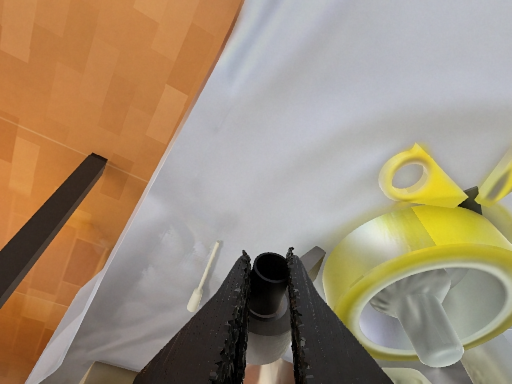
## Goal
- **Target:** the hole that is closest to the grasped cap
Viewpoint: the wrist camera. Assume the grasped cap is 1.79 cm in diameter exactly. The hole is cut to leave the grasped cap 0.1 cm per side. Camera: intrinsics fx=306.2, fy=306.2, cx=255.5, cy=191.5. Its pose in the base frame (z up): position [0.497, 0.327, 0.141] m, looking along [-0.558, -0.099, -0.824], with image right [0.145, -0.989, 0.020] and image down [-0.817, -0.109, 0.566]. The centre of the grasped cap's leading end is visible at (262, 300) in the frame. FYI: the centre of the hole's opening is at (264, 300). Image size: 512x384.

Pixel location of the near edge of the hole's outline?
(260, 316)
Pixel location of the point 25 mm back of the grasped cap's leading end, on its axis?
(272, 266)
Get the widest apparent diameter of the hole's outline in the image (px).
40 px
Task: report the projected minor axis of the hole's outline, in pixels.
33 px
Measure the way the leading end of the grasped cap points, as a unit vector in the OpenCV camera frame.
[-0.18, 0.81, 0.56]
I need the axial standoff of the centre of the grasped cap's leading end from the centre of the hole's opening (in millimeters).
2 mm
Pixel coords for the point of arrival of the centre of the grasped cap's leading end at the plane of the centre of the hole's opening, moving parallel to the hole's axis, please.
(262, 302)
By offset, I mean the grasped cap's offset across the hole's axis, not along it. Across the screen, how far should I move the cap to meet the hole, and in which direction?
1 mm to the right
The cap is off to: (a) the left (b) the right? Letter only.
a
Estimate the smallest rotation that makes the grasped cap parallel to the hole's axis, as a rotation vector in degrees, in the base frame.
[0, 0, 2]
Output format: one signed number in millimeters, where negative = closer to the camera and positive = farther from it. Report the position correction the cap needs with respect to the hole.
2
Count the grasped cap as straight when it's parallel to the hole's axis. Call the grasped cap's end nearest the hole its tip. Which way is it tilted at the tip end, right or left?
left
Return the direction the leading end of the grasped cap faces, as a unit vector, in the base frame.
[-1.00, 0.03, 0.00]
